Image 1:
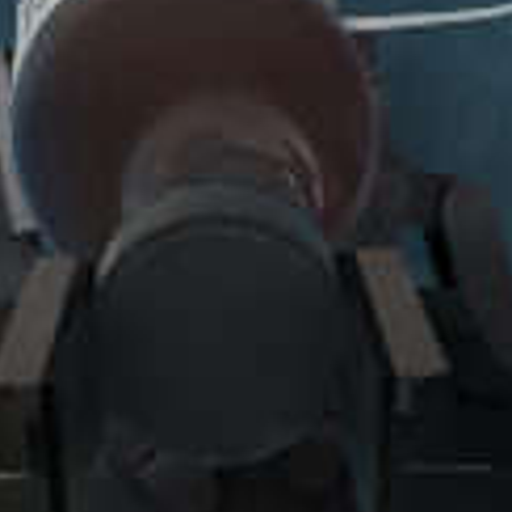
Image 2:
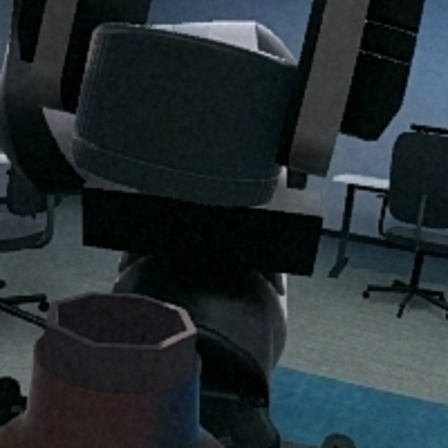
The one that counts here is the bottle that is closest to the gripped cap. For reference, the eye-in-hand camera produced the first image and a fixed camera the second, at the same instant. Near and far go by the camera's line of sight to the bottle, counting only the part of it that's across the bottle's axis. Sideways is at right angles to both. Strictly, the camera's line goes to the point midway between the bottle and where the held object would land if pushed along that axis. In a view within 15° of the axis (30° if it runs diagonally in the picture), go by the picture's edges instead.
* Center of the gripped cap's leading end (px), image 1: (218, 293)
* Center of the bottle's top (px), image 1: (240, 229)
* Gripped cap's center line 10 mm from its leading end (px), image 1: (218, 320)
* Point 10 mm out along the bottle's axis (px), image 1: (252, 253)
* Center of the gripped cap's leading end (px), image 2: (172, 173)
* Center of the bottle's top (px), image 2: (119, 316)
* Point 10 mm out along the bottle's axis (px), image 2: (124, 255)
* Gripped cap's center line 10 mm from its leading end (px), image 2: (187, 105)
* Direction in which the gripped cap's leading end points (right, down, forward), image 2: [-0.20, 0.93, 0.30]
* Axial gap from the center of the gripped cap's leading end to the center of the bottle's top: 23 mm
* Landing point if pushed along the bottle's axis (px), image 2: (157, 325)
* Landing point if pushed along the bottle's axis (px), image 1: (195, 232)
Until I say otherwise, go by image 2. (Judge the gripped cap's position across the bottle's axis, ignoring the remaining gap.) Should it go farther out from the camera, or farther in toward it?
Farther out from the camera, 2 mm.
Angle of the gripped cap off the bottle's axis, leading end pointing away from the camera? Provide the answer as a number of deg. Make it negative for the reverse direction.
+7
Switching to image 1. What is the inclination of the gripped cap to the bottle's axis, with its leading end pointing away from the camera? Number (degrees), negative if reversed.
+7
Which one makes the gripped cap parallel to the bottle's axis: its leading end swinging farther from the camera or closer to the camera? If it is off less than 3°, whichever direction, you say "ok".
Closer
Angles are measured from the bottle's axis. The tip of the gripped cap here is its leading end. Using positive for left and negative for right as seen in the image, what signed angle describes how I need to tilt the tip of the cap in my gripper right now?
6°
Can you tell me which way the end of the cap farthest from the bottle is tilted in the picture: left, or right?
Left
